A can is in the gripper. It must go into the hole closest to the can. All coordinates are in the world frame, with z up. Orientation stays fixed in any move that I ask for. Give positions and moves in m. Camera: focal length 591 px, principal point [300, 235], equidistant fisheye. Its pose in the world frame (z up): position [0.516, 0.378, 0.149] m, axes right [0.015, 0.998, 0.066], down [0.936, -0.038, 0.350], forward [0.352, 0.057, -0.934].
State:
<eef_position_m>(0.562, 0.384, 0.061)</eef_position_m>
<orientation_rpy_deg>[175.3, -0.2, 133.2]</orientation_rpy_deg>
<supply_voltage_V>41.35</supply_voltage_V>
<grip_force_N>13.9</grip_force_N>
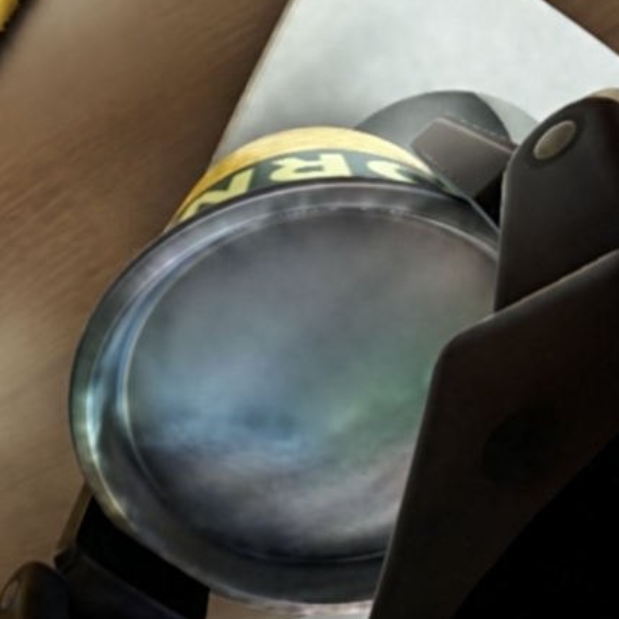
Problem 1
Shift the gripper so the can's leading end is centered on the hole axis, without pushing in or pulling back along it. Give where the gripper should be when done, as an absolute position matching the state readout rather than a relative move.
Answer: (0.556, 0.412, 0.061)
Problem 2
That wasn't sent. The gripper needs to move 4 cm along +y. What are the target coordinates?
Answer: (0.562, 0.424, 0.061)
